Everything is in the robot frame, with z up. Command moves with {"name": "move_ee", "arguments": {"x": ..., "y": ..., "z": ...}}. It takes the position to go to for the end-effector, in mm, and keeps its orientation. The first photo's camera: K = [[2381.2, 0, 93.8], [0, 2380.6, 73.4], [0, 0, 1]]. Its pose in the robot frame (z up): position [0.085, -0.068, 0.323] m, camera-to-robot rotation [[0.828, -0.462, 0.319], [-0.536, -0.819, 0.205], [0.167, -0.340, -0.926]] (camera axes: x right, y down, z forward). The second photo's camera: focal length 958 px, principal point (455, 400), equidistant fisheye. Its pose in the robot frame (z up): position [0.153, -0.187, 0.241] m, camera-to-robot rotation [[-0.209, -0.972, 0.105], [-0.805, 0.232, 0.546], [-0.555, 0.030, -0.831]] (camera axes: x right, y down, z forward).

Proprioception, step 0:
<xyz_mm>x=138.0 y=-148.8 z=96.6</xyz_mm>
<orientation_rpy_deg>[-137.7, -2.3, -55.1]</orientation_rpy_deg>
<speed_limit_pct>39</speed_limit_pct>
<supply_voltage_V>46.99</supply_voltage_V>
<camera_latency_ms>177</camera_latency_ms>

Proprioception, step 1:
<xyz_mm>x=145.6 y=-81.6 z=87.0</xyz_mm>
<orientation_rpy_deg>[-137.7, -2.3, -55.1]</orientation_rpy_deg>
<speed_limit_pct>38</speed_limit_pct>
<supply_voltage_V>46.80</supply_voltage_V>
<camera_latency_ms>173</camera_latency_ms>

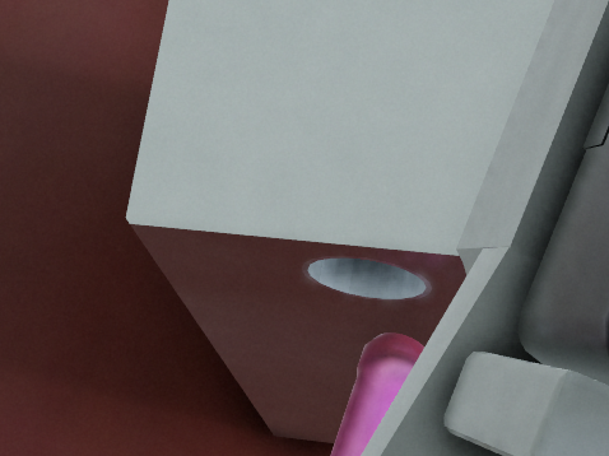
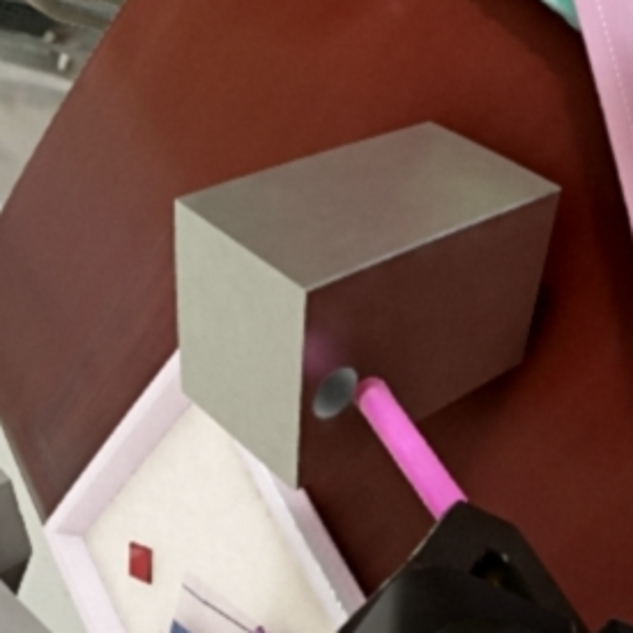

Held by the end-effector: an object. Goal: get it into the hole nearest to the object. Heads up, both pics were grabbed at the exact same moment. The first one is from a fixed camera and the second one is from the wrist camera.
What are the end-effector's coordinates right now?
x=145.6 y=-81.6 z=87.0

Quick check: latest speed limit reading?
38%

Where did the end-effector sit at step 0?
x=138.0 y=-148.8 z=96.6

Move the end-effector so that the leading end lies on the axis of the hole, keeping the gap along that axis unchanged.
{"name": "move_ee", "arguments": {"x": 141.9, "y": -78.0, "z": 87.7}}
